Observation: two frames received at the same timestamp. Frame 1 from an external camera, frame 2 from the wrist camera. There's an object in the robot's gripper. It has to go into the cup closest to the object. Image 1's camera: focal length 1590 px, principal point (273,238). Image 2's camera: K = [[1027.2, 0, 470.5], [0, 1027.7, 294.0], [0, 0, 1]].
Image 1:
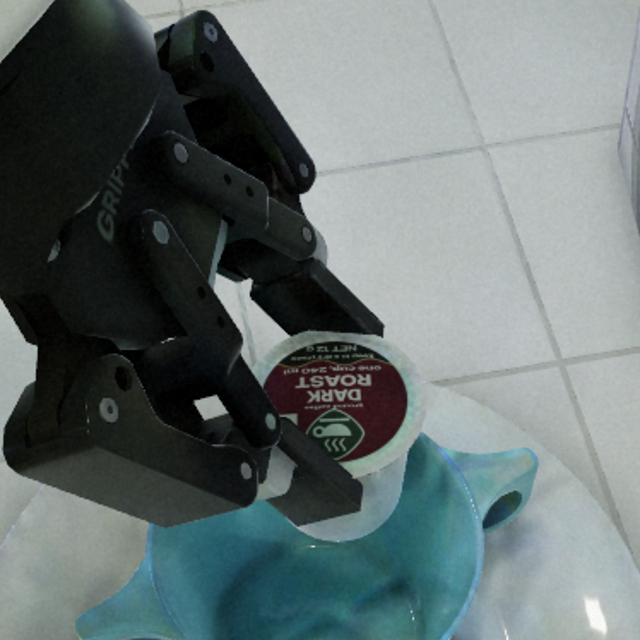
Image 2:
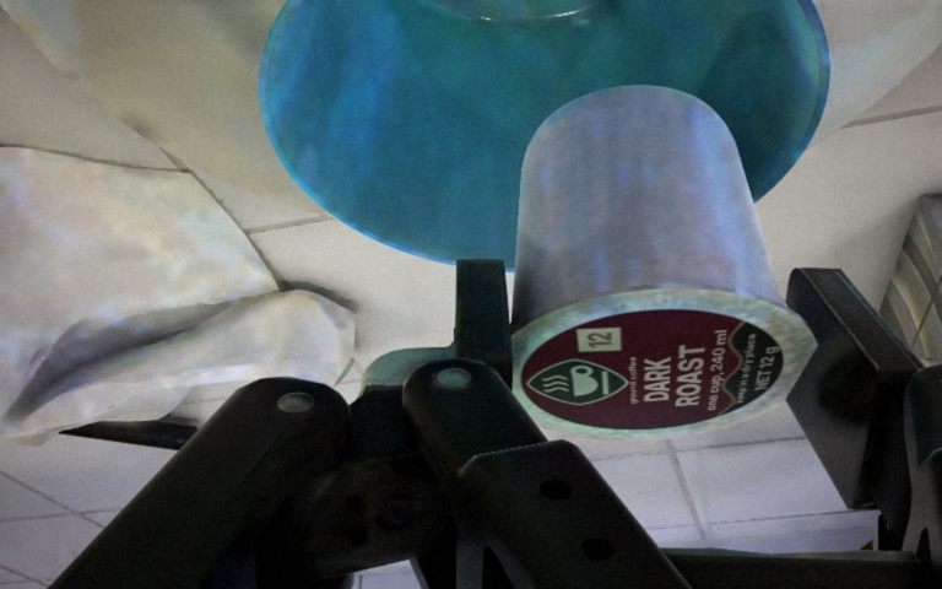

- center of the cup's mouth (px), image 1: (314,537)
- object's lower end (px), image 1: (337,491)
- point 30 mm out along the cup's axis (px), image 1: (310,482)
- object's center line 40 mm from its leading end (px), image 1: (333,413)
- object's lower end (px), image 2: (625,148)
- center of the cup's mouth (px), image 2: (539,124)
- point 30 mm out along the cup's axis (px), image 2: (544,268)
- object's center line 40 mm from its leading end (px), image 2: (646,342)
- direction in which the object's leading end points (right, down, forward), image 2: [0.00, -0.85, 0.53]
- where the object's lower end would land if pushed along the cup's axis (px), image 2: (625,145)
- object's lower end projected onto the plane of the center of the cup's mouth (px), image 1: (337,492)
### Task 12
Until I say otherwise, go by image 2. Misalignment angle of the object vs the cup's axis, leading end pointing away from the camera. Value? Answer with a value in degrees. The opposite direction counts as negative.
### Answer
1
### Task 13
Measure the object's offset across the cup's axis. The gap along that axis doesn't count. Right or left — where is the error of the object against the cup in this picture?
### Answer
Right
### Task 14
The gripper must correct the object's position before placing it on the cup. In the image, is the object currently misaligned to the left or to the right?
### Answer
To the right
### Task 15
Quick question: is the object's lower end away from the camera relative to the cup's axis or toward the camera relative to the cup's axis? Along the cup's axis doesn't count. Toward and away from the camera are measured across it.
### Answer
away
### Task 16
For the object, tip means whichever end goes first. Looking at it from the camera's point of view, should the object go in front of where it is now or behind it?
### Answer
front
